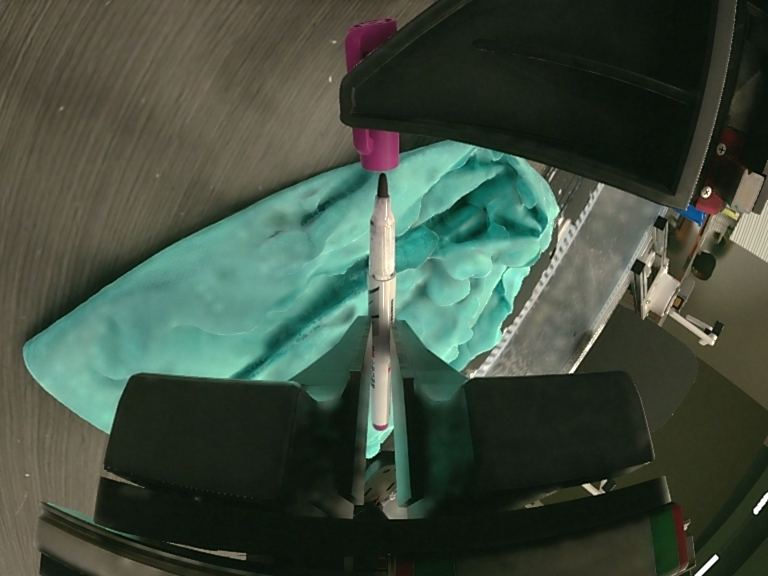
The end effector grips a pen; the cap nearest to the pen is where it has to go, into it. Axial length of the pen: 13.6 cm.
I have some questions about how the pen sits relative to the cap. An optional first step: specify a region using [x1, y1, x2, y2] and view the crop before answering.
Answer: [310, 140, 430, 260]
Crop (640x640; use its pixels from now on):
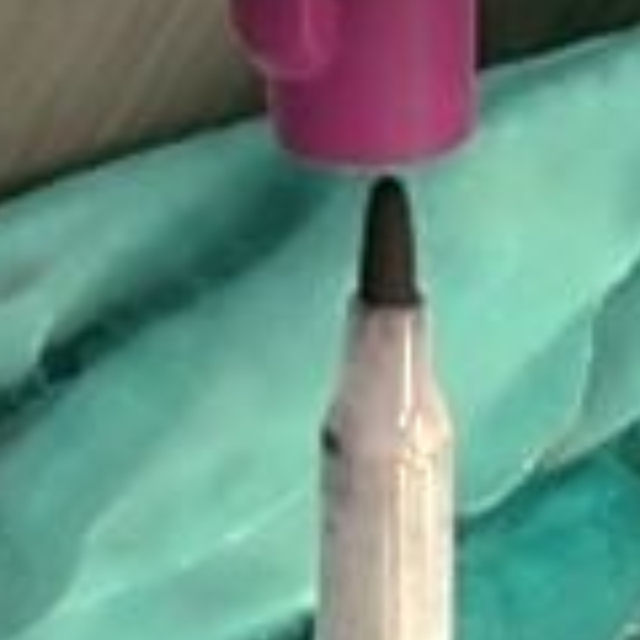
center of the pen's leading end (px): [388, 175]
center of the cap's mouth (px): [374, 135]
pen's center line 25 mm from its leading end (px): [384, 557]
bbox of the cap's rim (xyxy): [289, 108, 459, 164]
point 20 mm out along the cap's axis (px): [390, 458]
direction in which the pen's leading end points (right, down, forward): [0.01, -0.79, -0.62]
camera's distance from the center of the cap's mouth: 10.7 cm
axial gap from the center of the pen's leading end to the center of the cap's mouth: 3.5 mm
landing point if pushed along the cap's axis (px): [386, 117]
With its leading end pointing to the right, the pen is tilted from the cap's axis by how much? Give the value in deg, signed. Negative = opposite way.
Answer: 3.1
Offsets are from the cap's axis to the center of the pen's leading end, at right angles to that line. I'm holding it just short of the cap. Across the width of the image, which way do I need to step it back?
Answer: To the left.
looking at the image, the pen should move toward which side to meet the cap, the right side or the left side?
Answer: the left side
